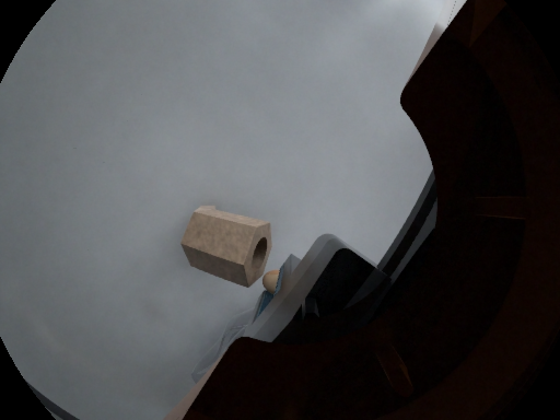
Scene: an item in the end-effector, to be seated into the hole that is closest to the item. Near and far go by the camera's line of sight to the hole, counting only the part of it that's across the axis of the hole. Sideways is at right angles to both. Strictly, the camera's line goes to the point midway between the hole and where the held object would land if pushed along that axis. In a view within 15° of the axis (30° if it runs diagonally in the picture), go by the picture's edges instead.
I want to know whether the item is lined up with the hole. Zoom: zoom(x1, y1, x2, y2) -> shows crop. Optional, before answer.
zoom(220, 220, 350, 350)
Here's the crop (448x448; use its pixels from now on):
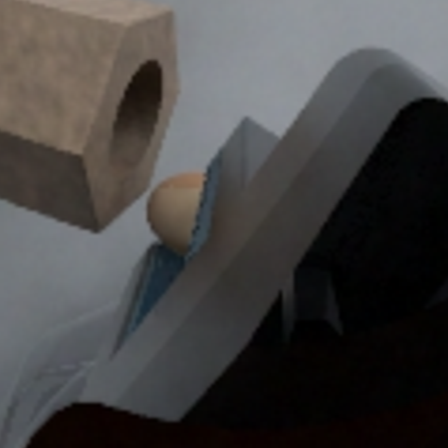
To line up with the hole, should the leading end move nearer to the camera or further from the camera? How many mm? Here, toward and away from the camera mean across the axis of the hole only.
nearer, 6 mm
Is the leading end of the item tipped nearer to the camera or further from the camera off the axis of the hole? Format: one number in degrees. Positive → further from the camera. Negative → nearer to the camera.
2
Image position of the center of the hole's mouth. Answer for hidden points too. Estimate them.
[138, 118]
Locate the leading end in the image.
[149, 199]
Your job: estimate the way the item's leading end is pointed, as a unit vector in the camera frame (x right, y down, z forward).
[-0.93, -0.18, 0.33]
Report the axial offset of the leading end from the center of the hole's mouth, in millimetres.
3 mm
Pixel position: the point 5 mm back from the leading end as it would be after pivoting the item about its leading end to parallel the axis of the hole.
[181, 209]
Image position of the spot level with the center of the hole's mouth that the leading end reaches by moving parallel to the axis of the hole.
[130, 193]
